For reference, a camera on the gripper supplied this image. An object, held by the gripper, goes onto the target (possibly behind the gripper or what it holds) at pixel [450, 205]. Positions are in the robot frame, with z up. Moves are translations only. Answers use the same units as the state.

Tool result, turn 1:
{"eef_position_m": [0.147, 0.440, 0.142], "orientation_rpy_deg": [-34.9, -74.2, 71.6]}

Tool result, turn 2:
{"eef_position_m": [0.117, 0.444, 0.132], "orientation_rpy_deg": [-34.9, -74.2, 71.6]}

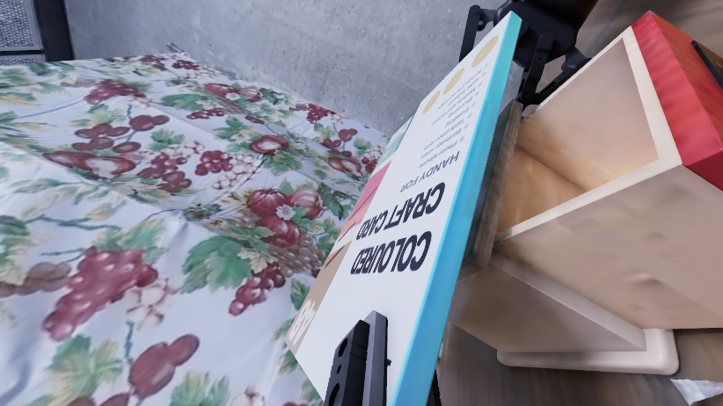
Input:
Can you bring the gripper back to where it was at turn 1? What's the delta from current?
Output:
[0.030, -0.004, 0.010]

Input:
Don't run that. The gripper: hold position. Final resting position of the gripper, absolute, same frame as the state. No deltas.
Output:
[0.117, 0.444, 0.132]
